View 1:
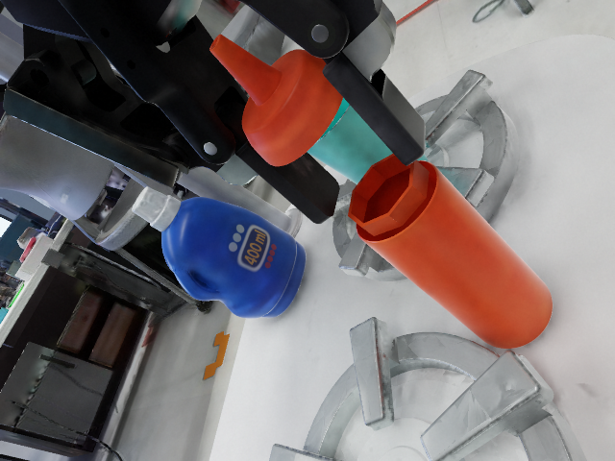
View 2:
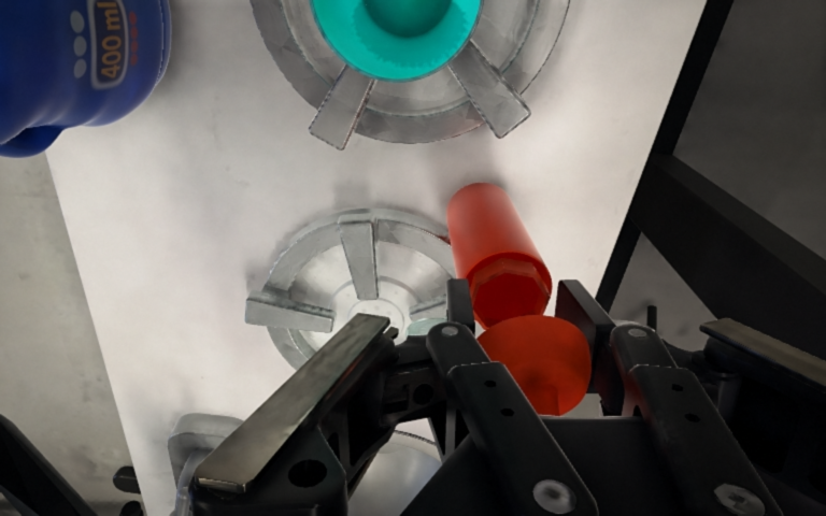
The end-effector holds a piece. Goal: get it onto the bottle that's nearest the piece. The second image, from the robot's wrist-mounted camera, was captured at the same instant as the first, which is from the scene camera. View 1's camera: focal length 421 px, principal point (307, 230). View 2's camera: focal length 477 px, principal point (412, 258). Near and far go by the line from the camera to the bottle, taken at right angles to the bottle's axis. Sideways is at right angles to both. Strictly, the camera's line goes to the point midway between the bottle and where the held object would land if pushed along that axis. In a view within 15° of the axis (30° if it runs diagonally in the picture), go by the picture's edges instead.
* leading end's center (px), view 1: (303, 115)
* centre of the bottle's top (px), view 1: (379, 188)
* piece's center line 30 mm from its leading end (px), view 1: (219, 52)
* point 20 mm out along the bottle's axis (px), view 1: (336, 154)
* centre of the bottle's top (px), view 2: (508, 303)
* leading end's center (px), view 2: (526, 357)
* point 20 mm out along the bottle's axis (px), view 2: (517, 339)
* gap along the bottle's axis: 34.6 mm
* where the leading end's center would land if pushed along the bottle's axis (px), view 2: (510, 291)
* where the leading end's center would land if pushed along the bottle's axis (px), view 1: (378, 178)
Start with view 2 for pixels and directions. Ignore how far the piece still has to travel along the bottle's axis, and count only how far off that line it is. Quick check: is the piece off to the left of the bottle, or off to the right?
It's off to the right.
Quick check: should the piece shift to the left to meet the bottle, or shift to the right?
It should shift to the left.
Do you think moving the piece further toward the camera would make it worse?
Yes
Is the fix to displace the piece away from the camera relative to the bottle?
Yes
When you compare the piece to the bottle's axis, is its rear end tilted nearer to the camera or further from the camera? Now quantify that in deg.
further, 8°
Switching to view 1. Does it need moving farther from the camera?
No.
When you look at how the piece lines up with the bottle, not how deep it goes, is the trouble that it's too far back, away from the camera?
Yes
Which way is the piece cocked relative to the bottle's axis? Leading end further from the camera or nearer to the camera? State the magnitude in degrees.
further, 7°
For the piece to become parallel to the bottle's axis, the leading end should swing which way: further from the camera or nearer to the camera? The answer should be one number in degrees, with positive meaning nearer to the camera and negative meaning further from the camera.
7
